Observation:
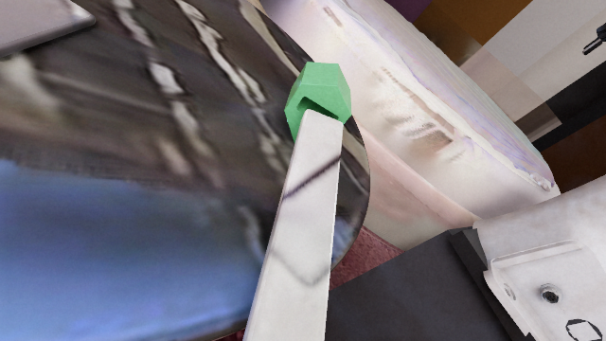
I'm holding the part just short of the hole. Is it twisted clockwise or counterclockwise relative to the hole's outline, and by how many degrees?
Counterclockwise, 10 degrees.
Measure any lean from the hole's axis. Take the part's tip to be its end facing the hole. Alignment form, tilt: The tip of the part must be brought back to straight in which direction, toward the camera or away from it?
The tip must be brought back 6° away from the camera.
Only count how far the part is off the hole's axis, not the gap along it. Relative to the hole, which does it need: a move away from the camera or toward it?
toward
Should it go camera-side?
Yes.
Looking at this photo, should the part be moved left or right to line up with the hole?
It should be moved left.
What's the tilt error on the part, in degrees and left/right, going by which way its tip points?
2° right
